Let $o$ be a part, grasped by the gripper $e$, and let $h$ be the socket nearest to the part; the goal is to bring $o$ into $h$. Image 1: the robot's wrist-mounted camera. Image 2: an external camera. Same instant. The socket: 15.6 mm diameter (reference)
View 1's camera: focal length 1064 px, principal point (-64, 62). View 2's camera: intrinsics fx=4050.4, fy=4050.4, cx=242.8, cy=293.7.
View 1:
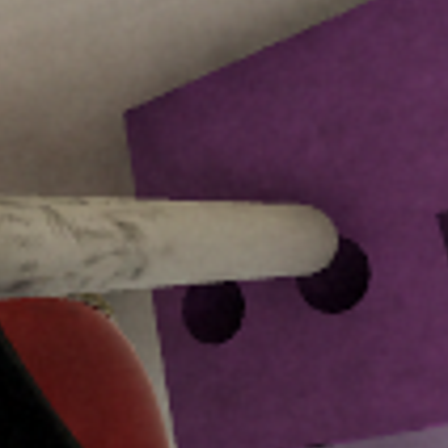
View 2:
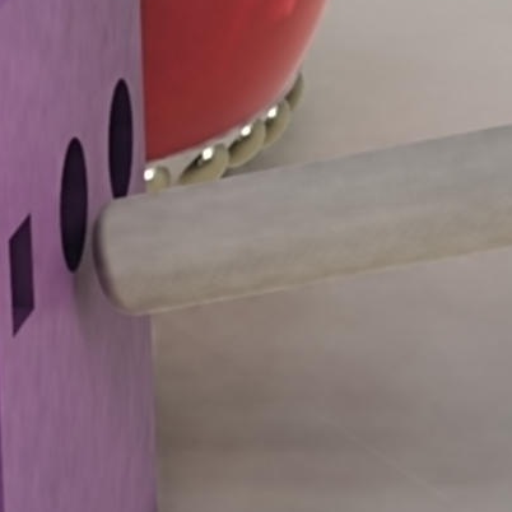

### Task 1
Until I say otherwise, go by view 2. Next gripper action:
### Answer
Swing the part's back end 11° toward the bottom of the picture and 6° away from the viewer, pivoting on its leading end. Shift the part 6.4 mm toward the top of the picture and 3.7 mm toward the viewer. Then slide it straight in.

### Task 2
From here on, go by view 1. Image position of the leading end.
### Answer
(308, 239)

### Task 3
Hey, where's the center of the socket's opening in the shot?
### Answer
(332, 274)

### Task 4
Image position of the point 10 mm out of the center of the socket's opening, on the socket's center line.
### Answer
(305, 265)

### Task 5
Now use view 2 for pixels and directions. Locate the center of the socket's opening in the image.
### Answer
(74, 204)

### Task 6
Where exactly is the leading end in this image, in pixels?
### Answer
(105, 261)

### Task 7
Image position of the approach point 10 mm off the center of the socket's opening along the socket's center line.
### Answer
(159, 206)

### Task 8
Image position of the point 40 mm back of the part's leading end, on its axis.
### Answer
(436, 199)

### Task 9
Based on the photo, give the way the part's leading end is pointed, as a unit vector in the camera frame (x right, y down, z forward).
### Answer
[-0.95, 0.17, 0.27]

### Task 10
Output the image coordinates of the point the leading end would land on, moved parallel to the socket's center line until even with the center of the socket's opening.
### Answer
(79, 260)

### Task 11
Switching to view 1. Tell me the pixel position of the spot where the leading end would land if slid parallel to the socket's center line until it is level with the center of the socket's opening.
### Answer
(315, 242)
